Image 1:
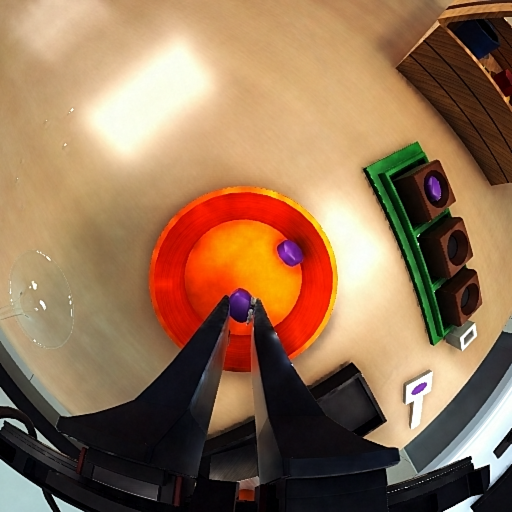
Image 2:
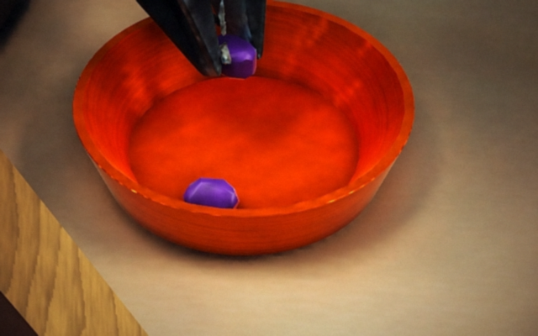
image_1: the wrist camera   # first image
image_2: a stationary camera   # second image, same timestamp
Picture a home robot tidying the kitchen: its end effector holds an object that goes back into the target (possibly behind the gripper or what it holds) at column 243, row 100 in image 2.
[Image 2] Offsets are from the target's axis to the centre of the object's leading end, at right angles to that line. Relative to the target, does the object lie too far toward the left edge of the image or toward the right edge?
It lies too far toward the left edge.
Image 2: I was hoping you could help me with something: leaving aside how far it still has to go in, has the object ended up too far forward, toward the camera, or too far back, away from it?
back
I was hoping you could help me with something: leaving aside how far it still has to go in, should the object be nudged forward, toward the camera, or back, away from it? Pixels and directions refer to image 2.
forward
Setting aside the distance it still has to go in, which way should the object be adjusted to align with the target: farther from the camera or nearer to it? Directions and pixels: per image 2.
Nearer
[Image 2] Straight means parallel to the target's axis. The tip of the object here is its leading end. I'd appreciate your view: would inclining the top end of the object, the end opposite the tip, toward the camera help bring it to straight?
Yes
